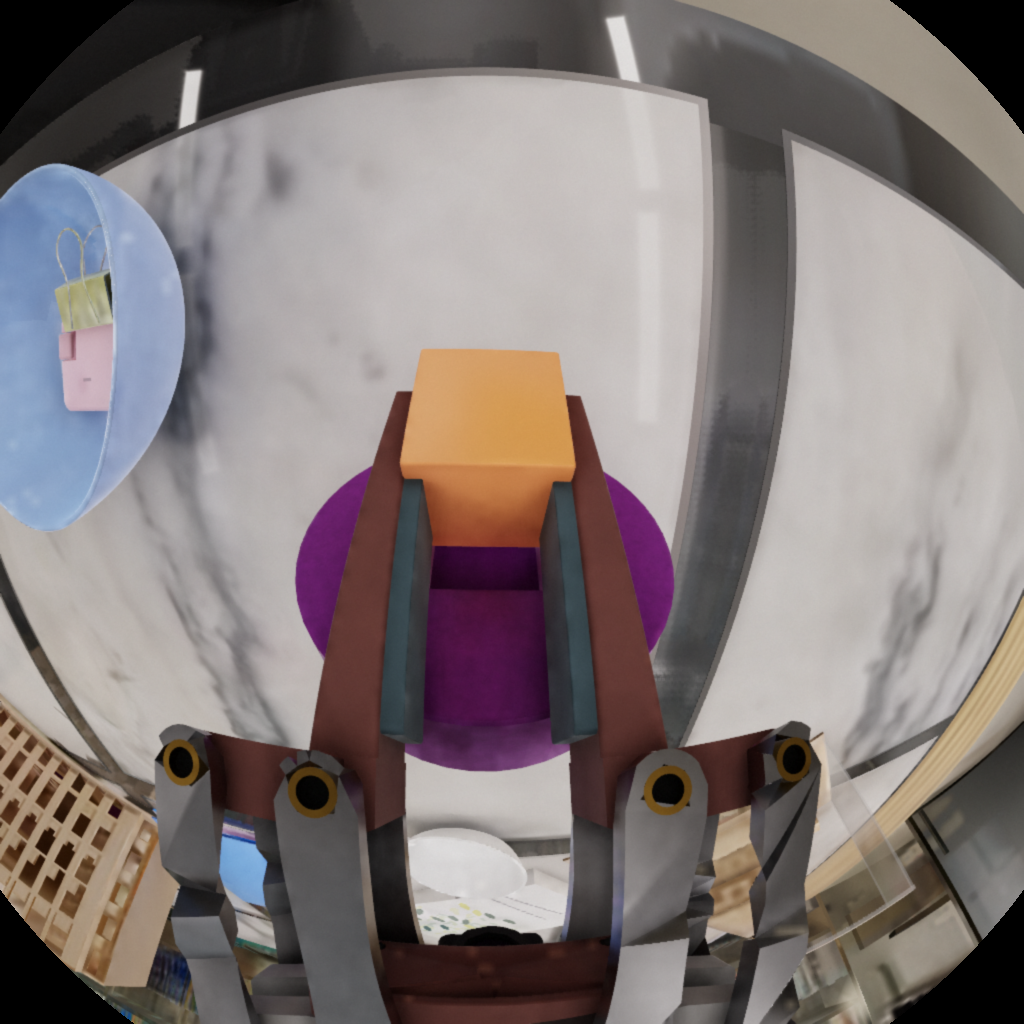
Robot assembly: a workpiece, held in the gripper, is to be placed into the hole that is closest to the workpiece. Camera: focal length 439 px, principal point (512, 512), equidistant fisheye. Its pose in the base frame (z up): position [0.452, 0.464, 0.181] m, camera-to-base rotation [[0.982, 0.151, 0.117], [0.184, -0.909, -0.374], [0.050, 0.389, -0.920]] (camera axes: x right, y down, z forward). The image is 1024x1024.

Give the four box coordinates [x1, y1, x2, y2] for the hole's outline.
[418, 497, 550, 590]
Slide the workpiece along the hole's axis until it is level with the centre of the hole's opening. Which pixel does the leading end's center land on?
(485, 539)
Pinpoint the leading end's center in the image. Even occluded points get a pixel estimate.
(486, 488)
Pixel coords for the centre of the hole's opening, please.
(485, 539)
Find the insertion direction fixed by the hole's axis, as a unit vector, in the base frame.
[0.14, -0.94, -0.32]
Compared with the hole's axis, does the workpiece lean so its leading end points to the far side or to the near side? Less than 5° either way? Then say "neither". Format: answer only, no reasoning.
far side
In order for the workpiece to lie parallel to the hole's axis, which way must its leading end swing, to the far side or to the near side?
near side
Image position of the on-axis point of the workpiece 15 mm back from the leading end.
(487, 444)
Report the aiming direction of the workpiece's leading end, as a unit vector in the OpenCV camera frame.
[-0.06, 0.54, 0.84]
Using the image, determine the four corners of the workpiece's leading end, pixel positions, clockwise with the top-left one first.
(430, 438), (543, 440), (552, 548), (418, 546)
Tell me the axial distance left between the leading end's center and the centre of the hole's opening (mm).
15.9
